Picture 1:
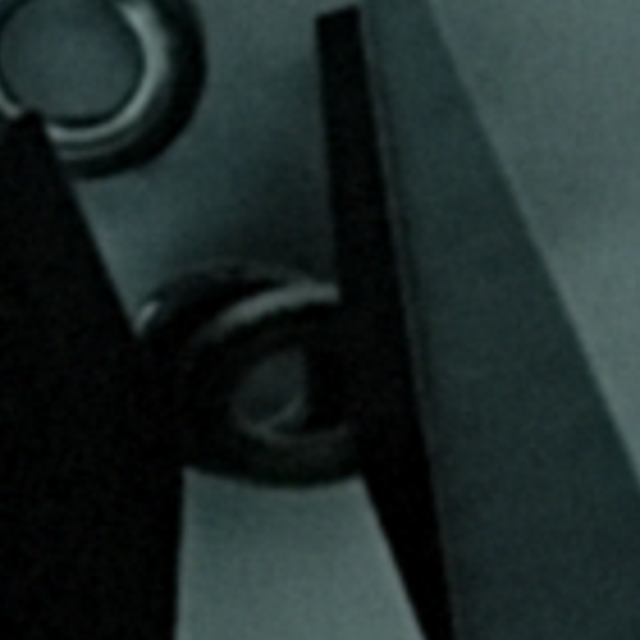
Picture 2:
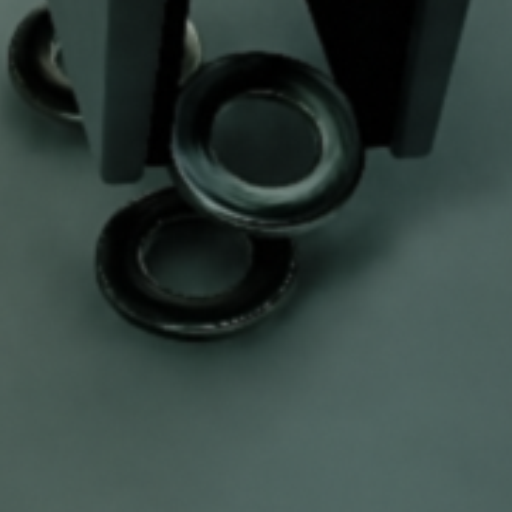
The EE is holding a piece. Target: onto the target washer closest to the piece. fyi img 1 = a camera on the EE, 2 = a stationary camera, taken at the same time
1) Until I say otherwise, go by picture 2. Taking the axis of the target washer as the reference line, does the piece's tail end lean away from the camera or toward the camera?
Toward

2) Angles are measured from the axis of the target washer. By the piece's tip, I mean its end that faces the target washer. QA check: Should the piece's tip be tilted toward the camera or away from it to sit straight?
The tip should be tilted 14° toward the camera.

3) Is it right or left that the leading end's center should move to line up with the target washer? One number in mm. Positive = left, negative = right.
6

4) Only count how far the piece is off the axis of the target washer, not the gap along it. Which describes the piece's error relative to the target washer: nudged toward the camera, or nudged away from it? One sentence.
It's nudged away from the camera.

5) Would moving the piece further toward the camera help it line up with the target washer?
Yes
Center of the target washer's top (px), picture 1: [239, 380]
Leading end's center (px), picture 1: [304, 383]
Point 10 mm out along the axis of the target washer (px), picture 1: [227, 455]
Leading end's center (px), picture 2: [261, 148]
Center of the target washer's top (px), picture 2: [196, 254]
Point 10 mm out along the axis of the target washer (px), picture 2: [198, 182]
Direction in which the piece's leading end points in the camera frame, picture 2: [-0.08, 0.47, 0.88]
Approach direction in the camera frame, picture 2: [0.05, 0.68, 0.73]
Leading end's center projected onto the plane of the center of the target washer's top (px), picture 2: [259, 213]
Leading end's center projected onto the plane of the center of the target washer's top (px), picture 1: [311, 316]

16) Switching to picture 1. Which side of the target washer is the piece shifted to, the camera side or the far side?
The camera side, 7 mm.

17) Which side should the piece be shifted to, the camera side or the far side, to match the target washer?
The far side, 7 mm.
